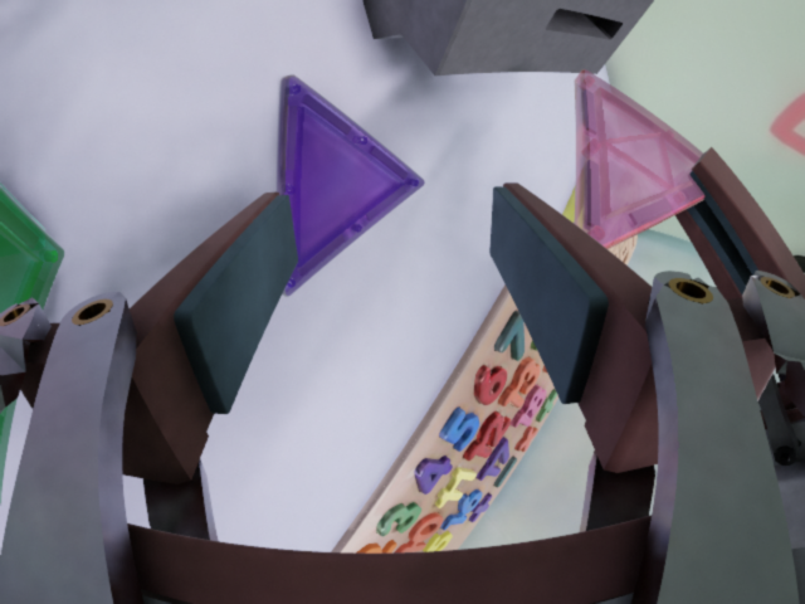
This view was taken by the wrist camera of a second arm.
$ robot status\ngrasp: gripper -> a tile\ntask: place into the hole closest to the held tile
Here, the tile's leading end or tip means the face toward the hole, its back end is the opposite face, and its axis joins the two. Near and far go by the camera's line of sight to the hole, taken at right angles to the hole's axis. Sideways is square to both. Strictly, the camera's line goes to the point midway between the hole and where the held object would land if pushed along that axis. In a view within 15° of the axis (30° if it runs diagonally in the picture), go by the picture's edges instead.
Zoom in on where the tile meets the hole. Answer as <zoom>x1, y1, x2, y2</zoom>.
<zoom>410, 0, 790, 380</zoom>
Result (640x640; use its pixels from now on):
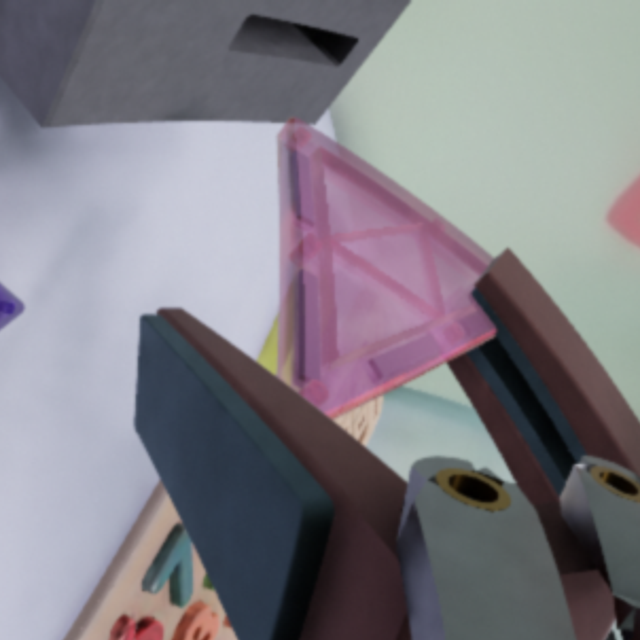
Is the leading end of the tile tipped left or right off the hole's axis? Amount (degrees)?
left, 1°
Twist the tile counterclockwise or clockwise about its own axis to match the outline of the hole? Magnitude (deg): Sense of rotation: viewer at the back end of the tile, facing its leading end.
counterclockwise, 1°
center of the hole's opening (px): (299, 42)
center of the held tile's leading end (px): (285, 126)
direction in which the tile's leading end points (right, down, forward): [-0.45, -0.87, 0.22]
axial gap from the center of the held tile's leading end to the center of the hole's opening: 16.8 mm
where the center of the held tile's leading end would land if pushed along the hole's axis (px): (232, 70)
